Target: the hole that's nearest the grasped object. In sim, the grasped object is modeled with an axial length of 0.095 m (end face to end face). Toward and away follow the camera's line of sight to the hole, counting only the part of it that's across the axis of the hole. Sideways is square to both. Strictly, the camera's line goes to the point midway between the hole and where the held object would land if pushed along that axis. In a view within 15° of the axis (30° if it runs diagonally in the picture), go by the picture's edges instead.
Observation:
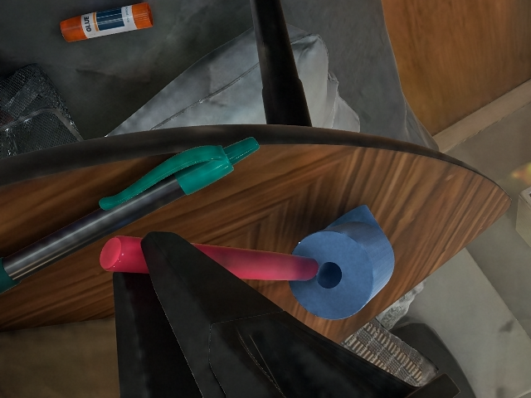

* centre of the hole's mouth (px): (328, 275)
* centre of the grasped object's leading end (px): (311, 268)
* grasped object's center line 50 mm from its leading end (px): (228, 261)
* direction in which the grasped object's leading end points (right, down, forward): [0.60, 0.15, 0.79]
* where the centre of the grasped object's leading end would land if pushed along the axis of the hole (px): (312, 267)

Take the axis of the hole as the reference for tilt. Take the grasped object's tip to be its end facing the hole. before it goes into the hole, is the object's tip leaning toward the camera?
yes

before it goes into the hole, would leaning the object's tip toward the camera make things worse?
yes

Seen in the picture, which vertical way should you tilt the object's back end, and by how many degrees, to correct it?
Down, 16.1°

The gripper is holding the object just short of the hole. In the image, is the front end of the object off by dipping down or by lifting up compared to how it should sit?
down

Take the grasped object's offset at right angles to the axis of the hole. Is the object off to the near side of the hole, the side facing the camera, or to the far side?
far

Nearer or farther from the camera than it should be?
farther
